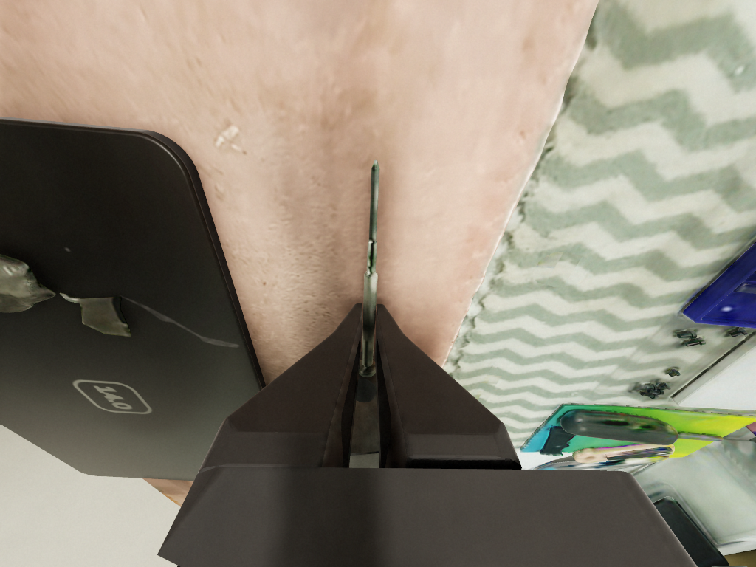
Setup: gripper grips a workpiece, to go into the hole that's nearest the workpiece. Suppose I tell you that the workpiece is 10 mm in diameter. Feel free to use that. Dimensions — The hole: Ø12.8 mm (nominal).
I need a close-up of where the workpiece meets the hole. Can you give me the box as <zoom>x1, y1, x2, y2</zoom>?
<zoom>300, 300, 430, 430</zoom>
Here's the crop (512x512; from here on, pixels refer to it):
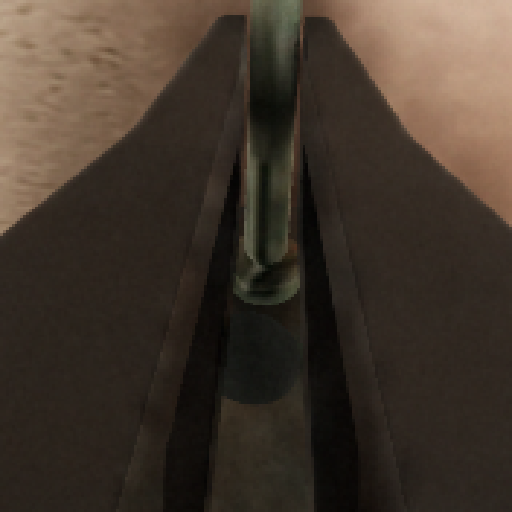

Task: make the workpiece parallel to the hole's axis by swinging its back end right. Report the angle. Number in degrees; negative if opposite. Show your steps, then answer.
Leading end at (264, 278)
30 mm back along its center line: (272, 110)
If it were straight, that would be at (308, 130)
The difference has a component of 40.7 px left
At about 8.34 px/mm, that's 40.7 / 8.34 = 4.9 mm
Its back end leans asin(4.9 / 30) = 9° that way, so its leading end points right
Answer: 9

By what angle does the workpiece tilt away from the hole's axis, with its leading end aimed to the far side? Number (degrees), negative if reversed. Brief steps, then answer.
Leading end at (264, 278)
30 mm back along its center line: (272, 110)
If it were straight, that would be at (308, 130)
The difference has a component of 11.3 px to the far side
At about 6.1 px/mm, that's 11.3 / 6.1 = 1.9 mm
Its back end leans asin(1.9 / 30) = 4° that way, so its leading end points to the near side
Answer: -4

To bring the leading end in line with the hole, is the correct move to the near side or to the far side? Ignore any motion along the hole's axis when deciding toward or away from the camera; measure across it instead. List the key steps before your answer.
Leading end at (264, 278), hole at (251, 357)
Gap along the axis ≈ 2.4 mm
Pushed straight in, it lands at (261, 289)
Its miss has a component of 67.6 px to the far side
Scale that way ≈ 6.69 px/mm
Offset = 67.6 / 6.69 = 10.1 mm
Answer: near side
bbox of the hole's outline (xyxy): [202, 312, 300, 405]
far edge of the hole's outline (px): (264, 314)
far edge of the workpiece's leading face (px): (273, 250)
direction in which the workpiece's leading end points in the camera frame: [-0.05, 0.86, 0.52]
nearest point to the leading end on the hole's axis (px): (254, 346)
